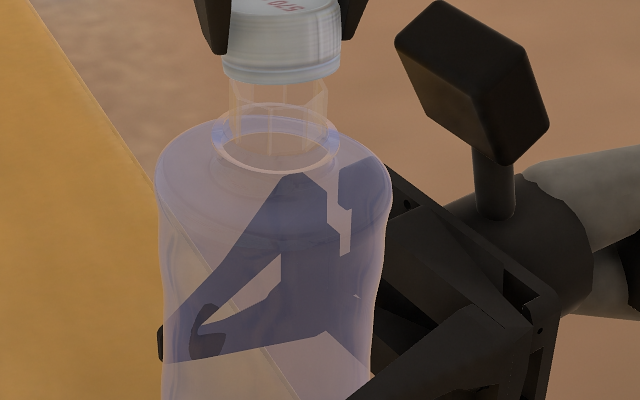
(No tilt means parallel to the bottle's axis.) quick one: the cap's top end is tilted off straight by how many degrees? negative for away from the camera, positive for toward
-13°
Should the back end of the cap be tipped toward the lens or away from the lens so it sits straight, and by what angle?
Toward the lens, 13°
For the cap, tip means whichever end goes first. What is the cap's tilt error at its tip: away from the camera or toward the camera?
The tip is off by 13° toward the camera.
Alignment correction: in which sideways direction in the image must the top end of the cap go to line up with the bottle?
Right
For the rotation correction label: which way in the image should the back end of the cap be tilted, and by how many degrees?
Right, 5°
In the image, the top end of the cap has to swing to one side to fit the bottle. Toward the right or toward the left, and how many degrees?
Toward the right, 5°
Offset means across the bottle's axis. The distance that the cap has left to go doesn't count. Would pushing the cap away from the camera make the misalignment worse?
No
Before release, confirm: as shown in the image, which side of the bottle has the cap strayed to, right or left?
Right
